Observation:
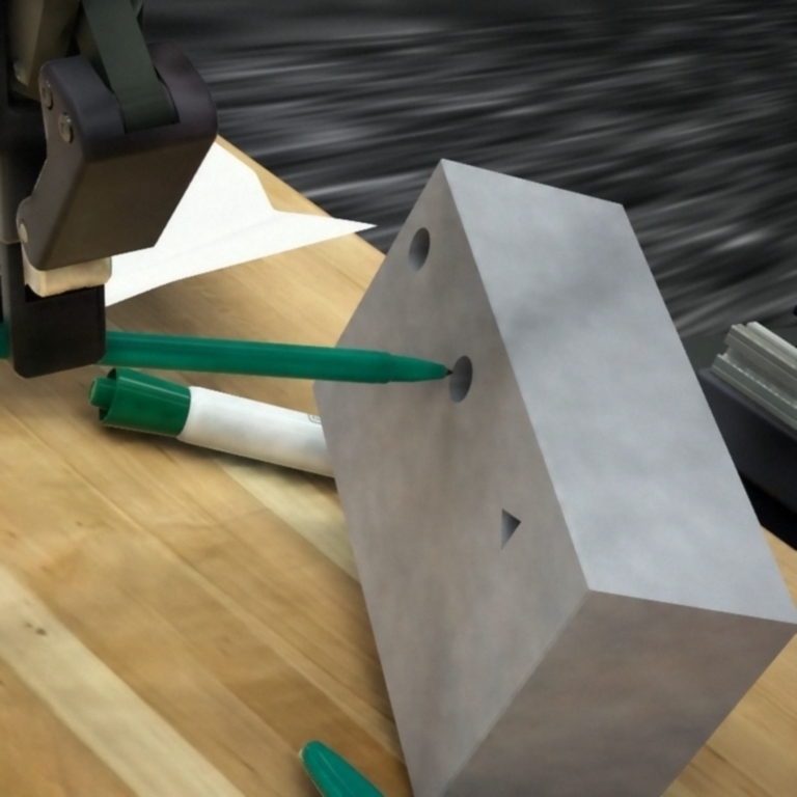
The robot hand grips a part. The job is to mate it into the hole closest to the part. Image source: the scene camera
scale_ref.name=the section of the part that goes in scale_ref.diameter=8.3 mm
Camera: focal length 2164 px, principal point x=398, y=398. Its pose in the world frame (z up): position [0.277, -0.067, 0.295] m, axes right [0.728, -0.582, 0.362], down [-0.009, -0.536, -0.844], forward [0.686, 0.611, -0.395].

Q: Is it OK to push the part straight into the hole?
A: No. Swing the part's rear end 6° toward the top of the picture and 11° to the far side, pivoting on its leading end. Move the part 4.8 mm to the near side. Then slide it straight in.
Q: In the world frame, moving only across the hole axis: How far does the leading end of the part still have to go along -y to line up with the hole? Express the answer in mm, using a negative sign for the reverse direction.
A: 4.6
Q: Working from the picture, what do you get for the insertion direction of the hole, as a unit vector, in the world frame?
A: [0.94, -0.35, 0.00]
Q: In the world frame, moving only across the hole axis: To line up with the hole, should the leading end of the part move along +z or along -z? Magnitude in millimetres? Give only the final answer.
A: +z, 0.8 mm
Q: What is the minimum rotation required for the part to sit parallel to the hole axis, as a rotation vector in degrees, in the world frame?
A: [0, 1, -12]
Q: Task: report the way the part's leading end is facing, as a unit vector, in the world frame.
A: [0.99, -0.13, 0.02]
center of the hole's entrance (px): x=460, y=379
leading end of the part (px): x=452, y=372
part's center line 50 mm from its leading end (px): x=290, y=361
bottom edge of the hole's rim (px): x=455, y=402
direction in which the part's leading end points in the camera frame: [0.81, 0.05, 0.59]
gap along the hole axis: 0.2 mm
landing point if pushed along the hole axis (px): x=453, y=372
